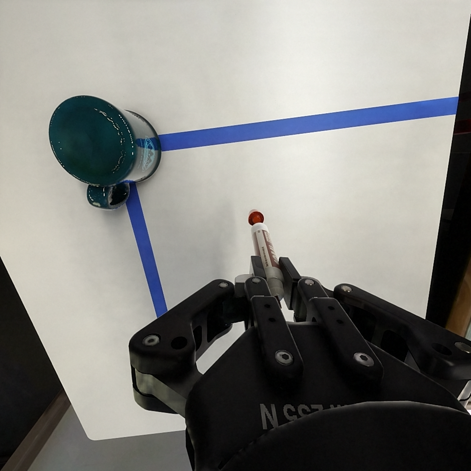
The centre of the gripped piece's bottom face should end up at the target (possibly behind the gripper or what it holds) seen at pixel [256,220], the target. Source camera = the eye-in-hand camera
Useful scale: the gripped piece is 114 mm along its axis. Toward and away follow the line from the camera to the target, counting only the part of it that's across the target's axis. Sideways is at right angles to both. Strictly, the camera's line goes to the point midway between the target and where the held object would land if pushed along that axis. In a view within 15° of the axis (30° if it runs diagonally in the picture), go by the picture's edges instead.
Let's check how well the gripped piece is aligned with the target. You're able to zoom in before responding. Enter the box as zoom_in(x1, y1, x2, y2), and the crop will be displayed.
zoom_in(200, 160, 300, 260)
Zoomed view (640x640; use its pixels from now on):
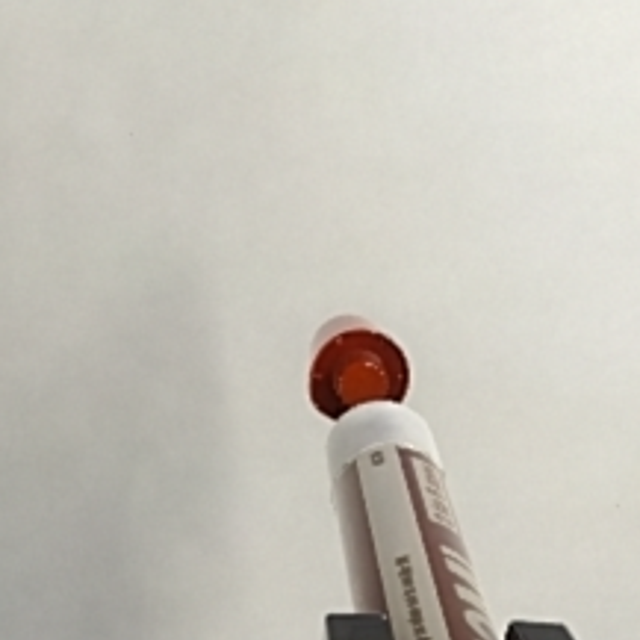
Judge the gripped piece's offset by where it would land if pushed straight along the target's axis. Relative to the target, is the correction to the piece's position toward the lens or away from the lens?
Toward the lens
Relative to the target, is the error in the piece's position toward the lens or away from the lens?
Away from the lens
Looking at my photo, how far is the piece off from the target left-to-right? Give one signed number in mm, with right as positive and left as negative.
-2 mm
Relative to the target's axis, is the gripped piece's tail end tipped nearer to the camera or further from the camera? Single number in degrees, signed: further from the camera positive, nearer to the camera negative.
7
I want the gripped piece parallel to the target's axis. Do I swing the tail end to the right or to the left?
right
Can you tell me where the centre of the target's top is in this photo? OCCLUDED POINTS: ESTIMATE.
[363, 385]
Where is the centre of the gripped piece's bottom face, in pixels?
[378, 451]
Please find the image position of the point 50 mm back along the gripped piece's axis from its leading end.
[418, 607]
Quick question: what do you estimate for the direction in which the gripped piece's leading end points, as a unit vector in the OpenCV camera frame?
[-0.01, -0.43, 0.90]
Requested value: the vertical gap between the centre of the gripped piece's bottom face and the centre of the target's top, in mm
23 mm
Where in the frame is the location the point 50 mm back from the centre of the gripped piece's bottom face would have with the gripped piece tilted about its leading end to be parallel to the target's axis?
[424, 559]
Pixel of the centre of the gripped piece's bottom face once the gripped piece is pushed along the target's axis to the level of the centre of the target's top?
[363, 413]
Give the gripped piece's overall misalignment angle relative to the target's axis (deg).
8°
